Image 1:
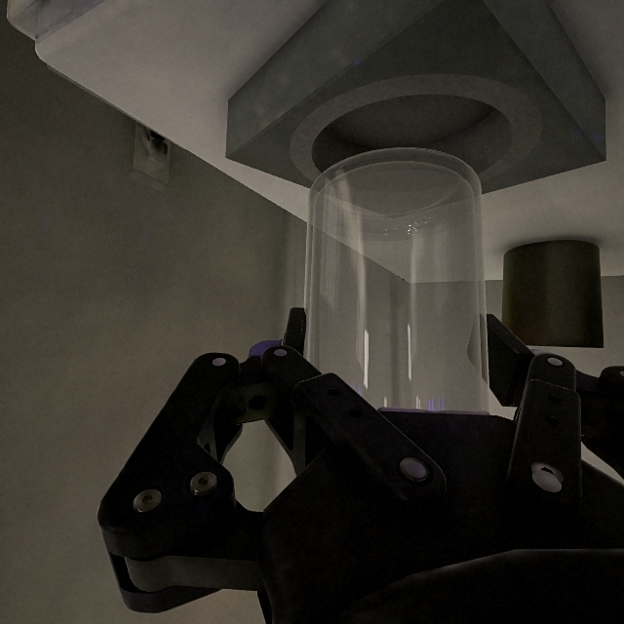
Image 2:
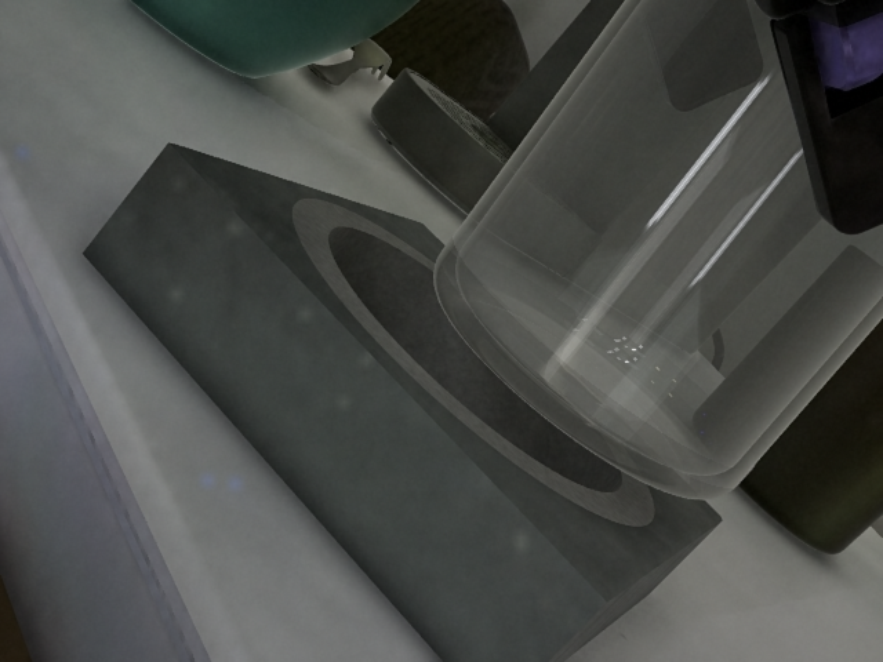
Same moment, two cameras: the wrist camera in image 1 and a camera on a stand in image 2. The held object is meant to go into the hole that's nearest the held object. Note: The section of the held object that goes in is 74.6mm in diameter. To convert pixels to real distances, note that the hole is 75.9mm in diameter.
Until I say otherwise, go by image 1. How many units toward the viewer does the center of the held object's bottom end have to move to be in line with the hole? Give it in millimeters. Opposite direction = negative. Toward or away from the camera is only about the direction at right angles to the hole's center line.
18
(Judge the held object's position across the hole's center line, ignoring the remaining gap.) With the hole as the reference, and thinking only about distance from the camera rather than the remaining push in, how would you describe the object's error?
Further from the camera than the target
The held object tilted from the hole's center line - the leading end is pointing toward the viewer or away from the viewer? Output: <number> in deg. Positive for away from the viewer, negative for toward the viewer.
5
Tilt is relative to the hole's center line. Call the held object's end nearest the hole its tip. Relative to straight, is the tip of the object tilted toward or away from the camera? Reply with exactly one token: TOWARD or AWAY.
AWAY
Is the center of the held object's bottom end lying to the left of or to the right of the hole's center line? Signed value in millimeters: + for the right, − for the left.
-6
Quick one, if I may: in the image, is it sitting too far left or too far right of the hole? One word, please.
left
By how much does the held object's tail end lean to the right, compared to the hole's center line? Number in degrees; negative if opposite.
1
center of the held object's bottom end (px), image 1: (390, 189)
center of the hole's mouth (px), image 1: (405, 155)
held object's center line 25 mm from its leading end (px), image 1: (390, 242)
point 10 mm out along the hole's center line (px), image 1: (405, 180)
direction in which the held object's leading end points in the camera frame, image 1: [0.03, -0.99, 0.14]
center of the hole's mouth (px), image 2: (478, 354)
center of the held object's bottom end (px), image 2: (569, 388)
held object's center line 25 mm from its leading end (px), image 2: (646, 291)
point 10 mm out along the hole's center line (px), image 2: (511, 317)
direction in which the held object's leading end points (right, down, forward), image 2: [-0.58, 0.77, 0.25]
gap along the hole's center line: 6 mm
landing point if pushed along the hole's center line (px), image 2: (550, 409)
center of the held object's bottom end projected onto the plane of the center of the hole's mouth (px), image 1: (390, 176)
